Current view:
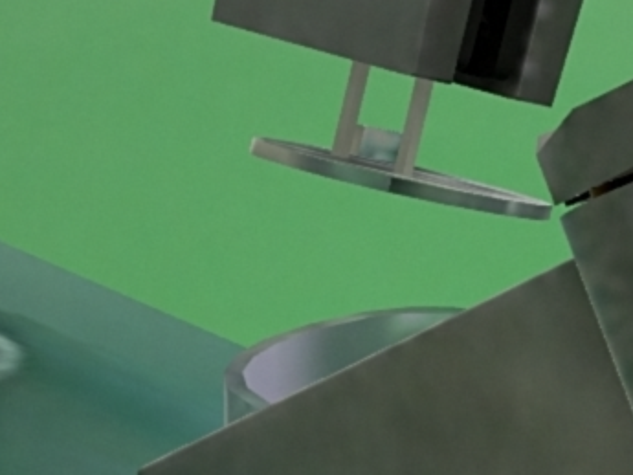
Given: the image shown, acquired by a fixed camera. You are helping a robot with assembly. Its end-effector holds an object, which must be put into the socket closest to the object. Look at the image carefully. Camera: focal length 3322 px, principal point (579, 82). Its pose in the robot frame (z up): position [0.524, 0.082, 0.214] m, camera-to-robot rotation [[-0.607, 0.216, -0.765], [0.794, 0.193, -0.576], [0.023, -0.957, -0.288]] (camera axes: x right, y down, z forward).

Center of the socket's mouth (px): (400, 367)
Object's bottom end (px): (400, 186)
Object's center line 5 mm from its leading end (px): (415, 121)
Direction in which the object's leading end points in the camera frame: [-0.23, 0.97, 0.01]
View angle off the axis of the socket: 68°
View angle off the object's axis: 87°
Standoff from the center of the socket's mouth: 15 mm
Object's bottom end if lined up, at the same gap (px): (401, 186)
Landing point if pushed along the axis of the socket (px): (398, 367)
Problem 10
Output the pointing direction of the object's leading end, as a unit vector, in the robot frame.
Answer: [0.34, 0.00, -0.94]
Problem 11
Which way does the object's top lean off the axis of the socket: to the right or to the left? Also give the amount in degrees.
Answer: Right, 13°
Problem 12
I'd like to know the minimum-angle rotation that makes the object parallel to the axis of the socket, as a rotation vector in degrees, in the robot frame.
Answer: [0, 20, 0]
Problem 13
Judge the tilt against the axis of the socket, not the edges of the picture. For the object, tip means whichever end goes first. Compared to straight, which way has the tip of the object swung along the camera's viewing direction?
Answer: Toward the camera
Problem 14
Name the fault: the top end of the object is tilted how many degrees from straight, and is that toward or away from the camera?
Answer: 15 degrees away from the camera
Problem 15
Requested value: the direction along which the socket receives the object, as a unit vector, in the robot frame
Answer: [0.00, 0.00, -1.00]
